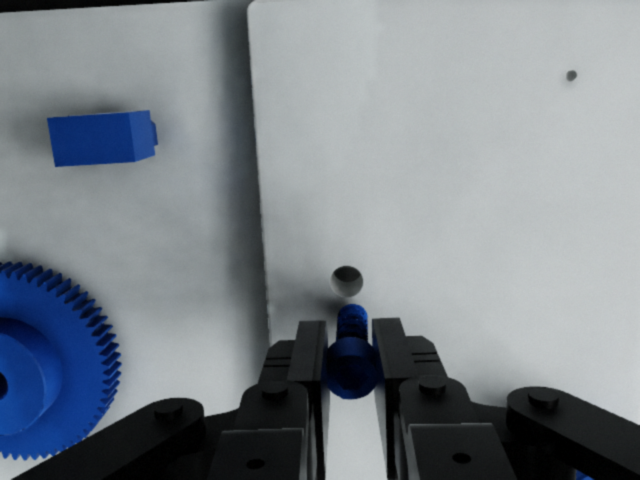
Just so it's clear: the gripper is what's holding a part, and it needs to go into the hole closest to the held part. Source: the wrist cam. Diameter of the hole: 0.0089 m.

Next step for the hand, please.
Tilt the part's rear end 10° toward the camera, pivoting on its leading end. Move the part 2.2 mm left and 8.7 mm toward the camera. Then push it straight in.
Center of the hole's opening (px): (346, 281)
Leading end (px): (352, 316)
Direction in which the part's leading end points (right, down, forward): [0.06, -0.40, 0.91]
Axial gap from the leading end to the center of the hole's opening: 3.7 mm
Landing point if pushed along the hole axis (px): (352, 311)
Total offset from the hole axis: 9.0 mm
